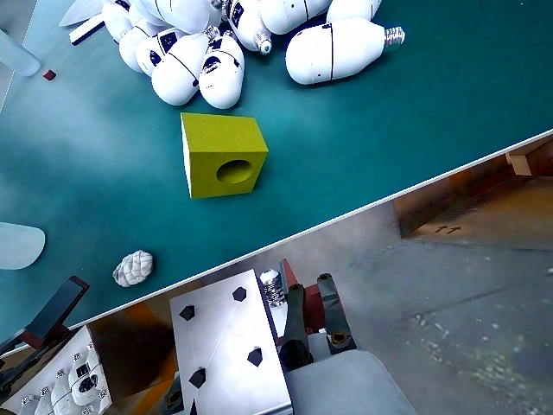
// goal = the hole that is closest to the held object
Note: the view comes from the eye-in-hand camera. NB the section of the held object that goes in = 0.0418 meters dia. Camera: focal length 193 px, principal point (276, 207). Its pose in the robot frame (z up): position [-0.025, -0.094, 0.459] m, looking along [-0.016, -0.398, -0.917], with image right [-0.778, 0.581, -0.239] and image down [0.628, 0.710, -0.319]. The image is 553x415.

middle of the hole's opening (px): (235, 172)
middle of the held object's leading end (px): (266, 271)
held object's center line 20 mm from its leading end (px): (274, 292)
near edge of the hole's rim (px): (231, 160)
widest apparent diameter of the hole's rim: 38 px
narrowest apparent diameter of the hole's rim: 23 px
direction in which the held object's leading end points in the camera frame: [-0.33, -0.94, 0.01]
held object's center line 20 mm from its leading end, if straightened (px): (274, 294)
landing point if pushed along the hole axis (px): (235, 171)
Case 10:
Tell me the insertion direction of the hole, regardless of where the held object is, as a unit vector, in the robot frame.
[-0.29, -0.96, 0.00]
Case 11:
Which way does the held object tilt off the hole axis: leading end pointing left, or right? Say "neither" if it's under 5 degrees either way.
neither
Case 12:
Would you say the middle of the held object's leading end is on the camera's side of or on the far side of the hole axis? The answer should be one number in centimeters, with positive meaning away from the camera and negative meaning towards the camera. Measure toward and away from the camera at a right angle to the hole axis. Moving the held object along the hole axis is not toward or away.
-0.23
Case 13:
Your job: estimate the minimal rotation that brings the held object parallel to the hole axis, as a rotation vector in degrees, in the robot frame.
[21, -6, 4]
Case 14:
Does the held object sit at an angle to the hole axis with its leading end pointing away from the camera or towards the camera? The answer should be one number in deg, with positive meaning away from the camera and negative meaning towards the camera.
-22.1
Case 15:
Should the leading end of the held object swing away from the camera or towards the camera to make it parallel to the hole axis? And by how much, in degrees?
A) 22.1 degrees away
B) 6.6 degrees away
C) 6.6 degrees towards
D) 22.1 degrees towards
A
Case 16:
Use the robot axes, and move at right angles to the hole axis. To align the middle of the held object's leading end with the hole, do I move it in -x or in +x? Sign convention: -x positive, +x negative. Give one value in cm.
-0.07
